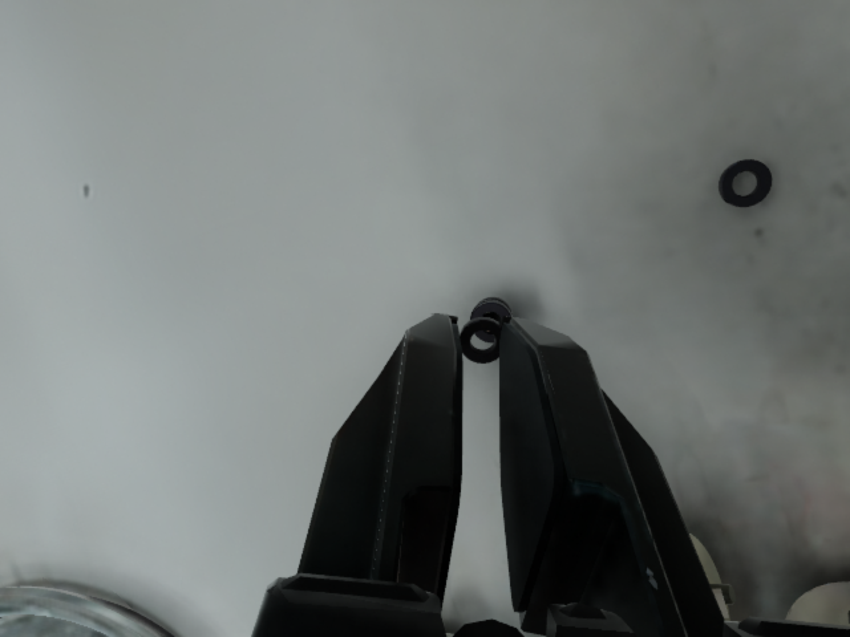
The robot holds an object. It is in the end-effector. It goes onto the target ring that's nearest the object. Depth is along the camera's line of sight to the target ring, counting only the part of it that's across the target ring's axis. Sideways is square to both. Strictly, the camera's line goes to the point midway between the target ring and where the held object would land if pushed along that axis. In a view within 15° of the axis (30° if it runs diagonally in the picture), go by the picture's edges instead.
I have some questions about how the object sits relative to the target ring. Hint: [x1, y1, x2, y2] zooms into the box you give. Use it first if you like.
[420, 260, 560, 400]
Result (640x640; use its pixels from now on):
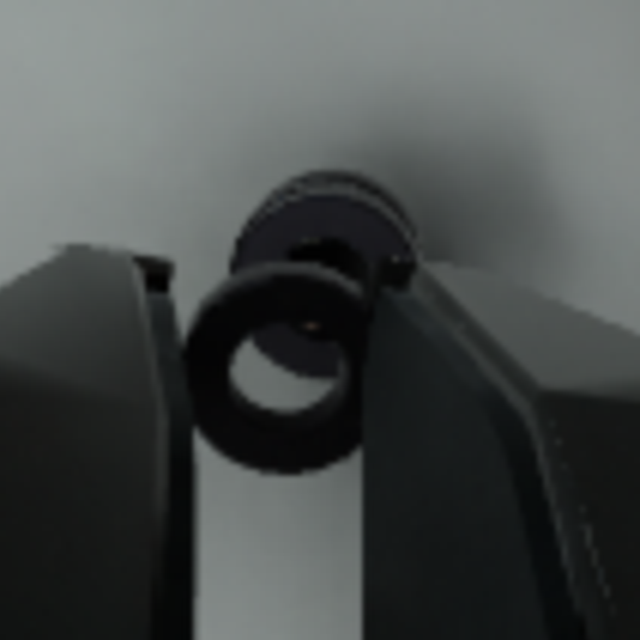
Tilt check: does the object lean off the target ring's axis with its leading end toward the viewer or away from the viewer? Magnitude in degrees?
Hard to tell from this view: somewhere between 18° toward and 11° away. I'd look again from closer, or from another side.
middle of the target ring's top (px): (325, 290)
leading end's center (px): (285, 359)
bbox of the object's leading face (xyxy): [178, 258, 393, 457]
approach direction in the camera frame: [0.22, -0.23, 0.95]
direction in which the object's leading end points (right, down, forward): [0.05, -0.35, 0.94]
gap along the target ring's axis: 14 mm
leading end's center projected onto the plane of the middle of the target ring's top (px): (320, 284)
